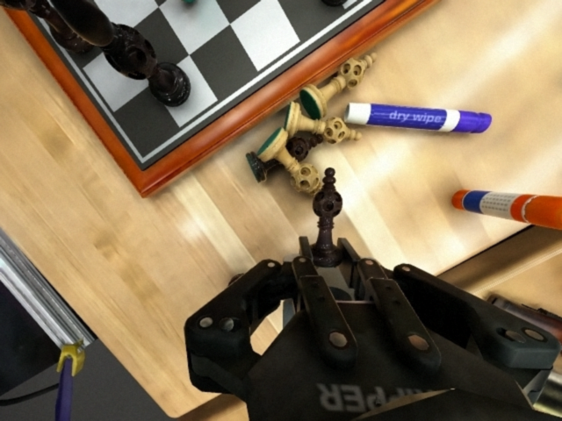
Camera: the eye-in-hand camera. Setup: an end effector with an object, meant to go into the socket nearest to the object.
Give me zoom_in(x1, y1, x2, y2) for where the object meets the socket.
zoom_in(200, 160, 420, 380)
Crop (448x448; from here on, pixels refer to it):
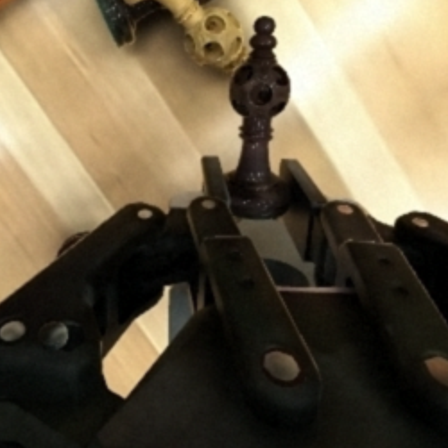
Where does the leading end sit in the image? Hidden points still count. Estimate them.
[251, 202]
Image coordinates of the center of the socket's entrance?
[267, 279]
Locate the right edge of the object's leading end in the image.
[290, 207]
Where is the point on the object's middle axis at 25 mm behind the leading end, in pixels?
[254, 139]
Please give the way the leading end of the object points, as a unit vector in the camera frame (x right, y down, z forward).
[-0.01, 0.98, 0.21]
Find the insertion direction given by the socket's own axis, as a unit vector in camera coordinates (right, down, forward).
[0.00, 0.99, 0.17]
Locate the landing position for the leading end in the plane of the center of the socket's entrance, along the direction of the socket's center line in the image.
[248, 267]
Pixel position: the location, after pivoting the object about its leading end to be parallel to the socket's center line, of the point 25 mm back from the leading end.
[253, 138]
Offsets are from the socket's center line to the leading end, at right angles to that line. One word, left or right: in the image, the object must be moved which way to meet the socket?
right
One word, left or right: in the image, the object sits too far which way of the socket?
left
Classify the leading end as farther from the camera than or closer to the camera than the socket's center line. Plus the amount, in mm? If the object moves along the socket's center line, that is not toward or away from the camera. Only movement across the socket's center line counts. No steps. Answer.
6.3 mm farther
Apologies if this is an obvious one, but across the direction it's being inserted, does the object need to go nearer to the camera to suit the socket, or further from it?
nearer
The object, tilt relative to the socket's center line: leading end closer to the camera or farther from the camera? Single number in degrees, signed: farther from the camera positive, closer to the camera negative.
2.5
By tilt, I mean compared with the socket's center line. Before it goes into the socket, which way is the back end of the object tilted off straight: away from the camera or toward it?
The back end is tilted 2.5° toward the camera.
